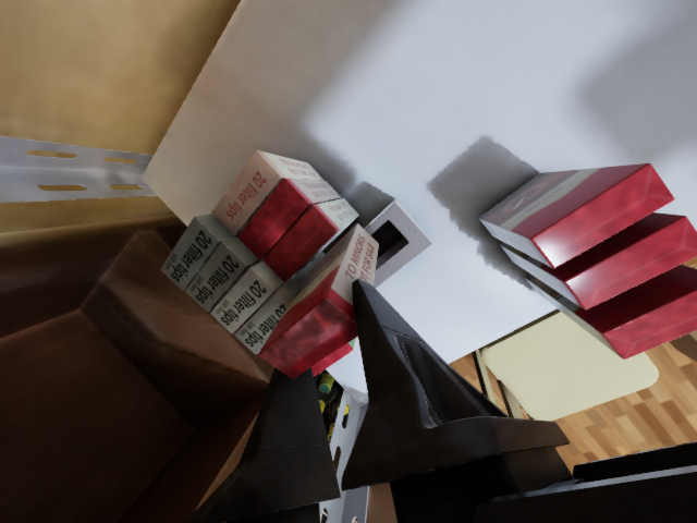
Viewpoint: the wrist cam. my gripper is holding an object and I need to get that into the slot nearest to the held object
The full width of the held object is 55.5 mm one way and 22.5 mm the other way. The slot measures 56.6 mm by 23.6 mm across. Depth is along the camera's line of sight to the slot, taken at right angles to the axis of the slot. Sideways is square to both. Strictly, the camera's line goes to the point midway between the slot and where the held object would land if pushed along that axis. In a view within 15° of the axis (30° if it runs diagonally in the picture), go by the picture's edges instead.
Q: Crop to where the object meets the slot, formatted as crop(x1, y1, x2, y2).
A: crop(240, 160, 480, 400)
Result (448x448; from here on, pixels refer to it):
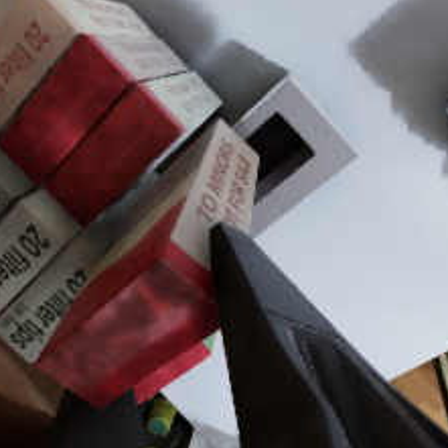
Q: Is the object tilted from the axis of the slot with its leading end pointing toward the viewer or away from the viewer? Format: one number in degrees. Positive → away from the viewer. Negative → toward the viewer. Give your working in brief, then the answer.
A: If it were straight, the object would be seen about 21° from end-on
It's seen about 29° from end-on
Its back end leans 29 - 21 = 8° away from the viewer, so its leading end points toward the viewer
=> -8
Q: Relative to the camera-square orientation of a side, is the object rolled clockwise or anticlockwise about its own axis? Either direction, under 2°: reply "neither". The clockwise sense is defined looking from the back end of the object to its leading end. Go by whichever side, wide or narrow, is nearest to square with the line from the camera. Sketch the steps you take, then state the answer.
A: Across its leading end, its midline runs from (173, 161) to (213, 197)
Square to the camera, that would run from (168, 169) to (218, 190)
So it's rolled about 22° clockwise
=> clockwise
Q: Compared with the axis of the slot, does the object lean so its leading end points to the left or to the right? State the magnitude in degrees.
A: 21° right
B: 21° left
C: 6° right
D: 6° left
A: D
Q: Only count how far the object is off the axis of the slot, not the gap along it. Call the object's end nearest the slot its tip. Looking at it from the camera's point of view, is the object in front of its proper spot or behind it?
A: behind
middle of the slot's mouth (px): (245, 177)
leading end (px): (193, 179)
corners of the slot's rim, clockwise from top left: (179, 198), (277, 110), (316, 154), (216, 236)
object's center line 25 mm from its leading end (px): (180, 211)
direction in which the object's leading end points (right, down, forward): [0.17, -0.47, 0.86]
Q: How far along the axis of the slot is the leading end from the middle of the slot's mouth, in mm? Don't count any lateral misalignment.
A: Can't tell exactly at this size: probably 0 to 15 mm. A closer look would settle it.
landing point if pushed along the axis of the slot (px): (197, 175)
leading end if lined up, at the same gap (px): (243, 181)
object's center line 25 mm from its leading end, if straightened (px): (178, 199)
